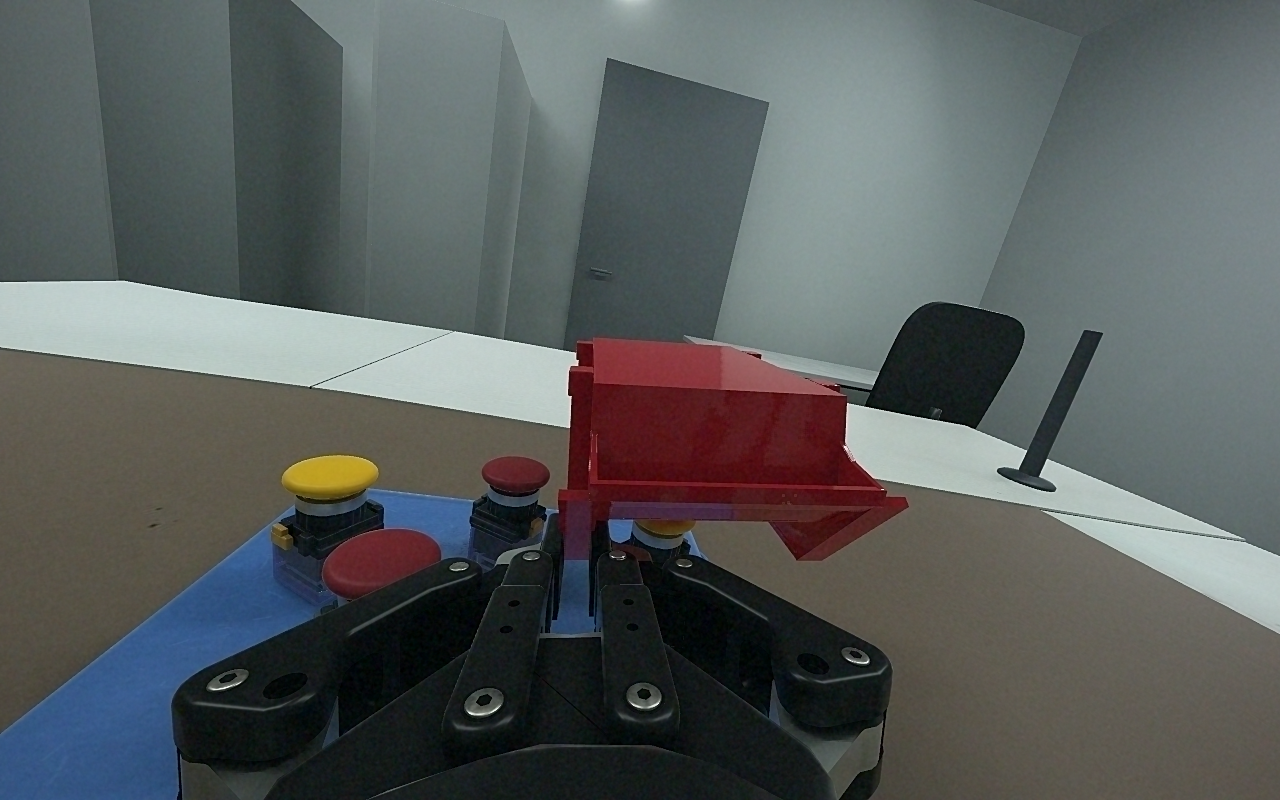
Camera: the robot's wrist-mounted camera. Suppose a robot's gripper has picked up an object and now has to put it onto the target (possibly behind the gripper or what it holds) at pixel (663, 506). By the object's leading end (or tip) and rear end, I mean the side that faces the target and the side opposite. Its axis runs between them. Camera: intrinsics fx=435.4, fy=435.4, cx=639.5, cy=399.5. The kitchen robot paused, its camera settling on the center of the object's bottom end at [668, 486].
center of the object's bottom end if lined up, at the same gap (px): [667, 488]
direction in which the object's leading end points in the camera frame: [-0.08, 0.97, 0.24]
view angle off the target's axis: 63°

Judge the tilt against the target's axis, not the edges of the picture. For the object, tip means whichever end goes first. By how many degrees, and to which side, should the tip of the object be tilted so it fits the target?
7° to the left

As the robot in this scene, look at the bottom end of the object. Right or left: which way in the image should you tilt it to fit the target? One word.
left

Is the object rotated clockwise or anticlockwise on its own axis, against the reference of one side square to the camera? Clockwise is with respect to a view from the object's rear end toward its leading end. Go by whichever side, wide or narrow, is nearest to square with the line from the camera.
anticlockwise
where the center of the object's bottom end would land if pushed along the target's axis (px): [664, 504]
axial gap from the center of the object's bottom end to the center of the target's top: 11.5 mm
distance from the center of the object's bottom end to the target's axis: 2.2 mm
